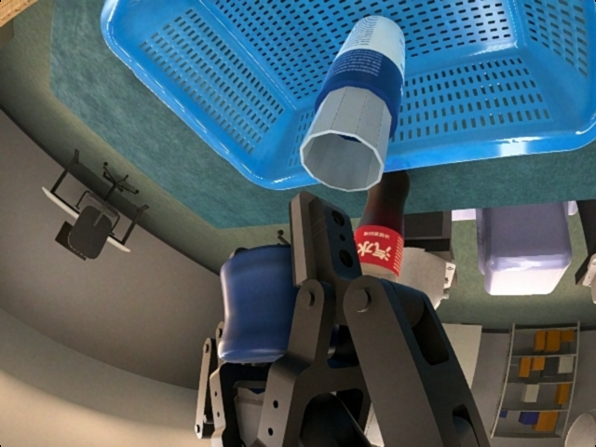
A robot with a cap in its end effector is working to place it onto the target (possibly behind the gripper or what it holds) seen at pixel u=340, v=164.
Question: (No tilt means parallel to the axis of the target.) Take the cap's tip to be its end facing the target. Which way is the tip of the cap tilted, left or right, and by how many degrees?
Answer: Left, 25 degrees
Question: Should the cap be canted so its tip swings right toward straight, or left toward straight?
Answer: Right
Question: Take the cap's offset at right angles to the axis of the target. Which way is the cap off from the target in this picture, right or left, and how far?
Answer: Left, 12.0 mm
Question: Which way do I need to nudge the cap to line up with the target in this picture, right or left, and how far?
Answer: Right, 12.0 mm
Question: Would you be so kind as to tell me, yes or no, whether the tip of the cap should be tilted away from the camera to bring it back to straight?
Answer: No
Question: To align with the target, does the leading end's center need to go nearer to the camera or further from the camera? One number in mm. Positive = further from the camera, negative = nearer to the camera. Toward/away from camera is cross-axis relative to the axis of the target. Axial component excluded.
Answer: -21.0
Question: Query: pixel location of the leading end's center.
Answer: (273, 267)
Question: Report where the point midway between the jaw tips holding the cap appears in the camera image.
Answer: (278, 239)
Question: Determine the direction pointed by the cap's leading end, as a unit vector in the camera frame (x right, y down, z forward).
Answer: [-0.13, -0.83, 0.54]
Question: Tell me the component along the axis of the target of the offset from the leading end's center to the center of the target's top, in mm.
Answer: 48.1 mm
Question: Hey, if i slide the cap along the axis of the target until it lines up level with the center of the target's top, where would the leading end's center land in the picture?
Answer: (307, 181)
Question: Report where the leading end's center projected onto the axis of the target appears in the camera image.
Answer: (307, 264)
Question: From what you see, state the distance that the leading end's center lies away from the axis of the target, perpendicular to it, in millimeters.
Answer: 24.2 mm
